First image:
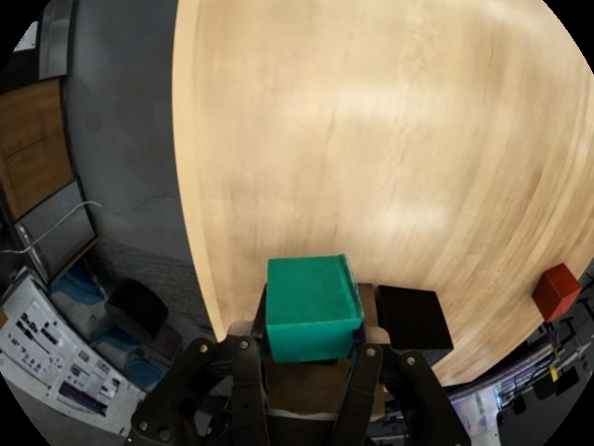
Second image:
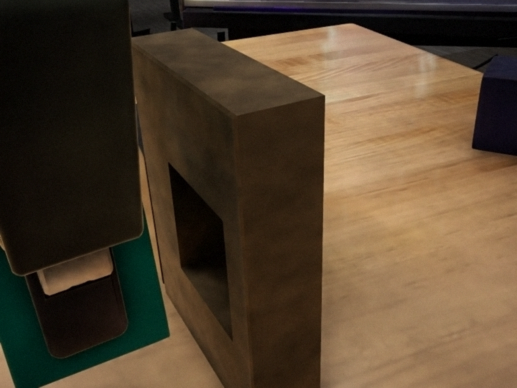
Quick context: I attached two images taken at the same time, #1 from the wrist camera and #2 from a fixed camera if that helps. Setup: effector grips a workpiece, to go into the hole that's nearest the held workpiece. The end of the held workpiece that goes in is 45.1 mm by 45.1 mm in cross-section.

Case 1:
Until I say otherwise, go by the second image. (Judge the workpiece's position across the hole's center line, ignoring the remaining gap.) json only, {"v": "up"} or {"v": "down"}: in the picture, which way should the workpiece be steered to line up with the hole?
{"v": "down"}
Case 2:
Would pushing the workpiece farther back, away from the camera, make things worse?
No
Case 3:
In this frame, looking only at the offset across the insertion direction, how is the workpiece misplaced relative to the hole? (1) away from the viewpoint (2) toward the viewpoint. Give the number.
2
